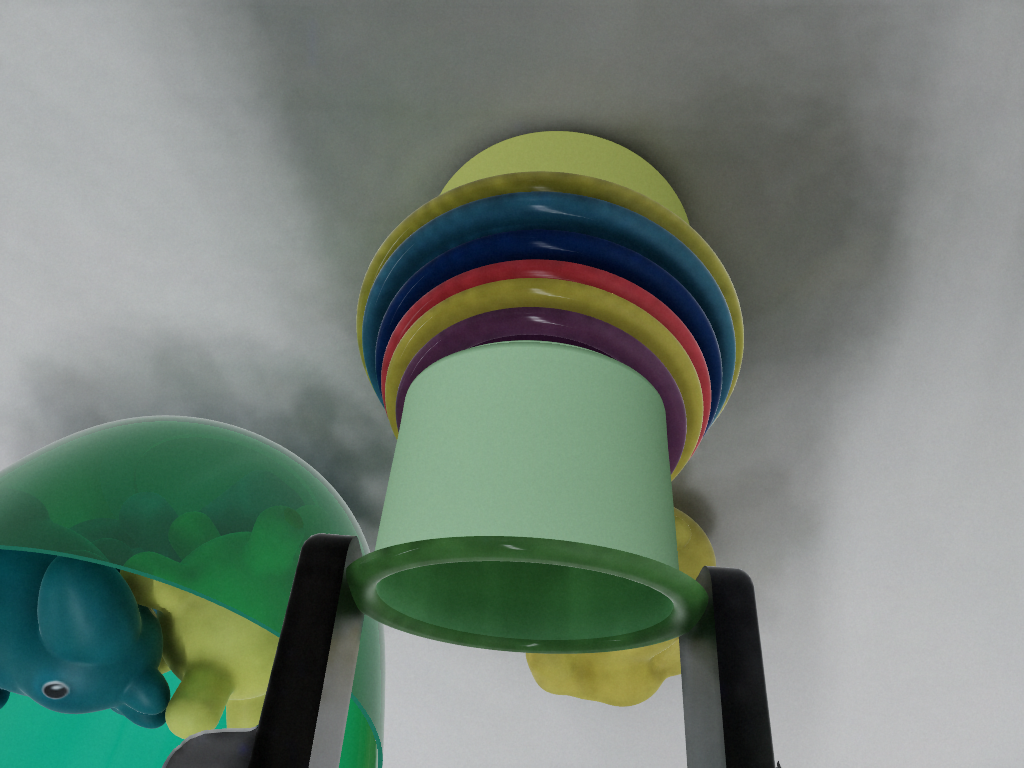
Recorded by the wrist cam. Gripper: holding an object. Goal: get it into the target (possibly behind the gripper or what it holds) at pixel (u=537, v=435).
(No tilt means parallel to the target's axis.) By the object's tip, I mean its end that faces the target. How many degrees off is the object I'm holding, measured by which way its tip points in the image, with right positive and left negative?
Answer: -4°
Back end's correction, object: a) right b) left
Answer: b
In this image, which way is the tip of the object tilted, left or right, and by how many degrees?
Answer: Left, 4 degrees
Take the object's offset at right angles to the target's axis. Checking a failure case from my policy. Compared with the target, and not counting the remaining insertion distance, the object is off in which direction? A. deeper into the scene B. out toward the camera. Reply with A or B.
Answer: B
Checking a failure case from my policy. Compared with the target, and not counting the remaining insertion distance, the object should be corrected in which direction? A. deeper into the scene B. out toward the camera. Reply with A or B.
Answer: A
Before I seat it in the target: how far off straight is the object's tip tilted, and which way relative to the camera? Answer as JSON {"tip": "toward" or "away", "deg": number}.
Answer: {"tip": "toward", "deg": 20}
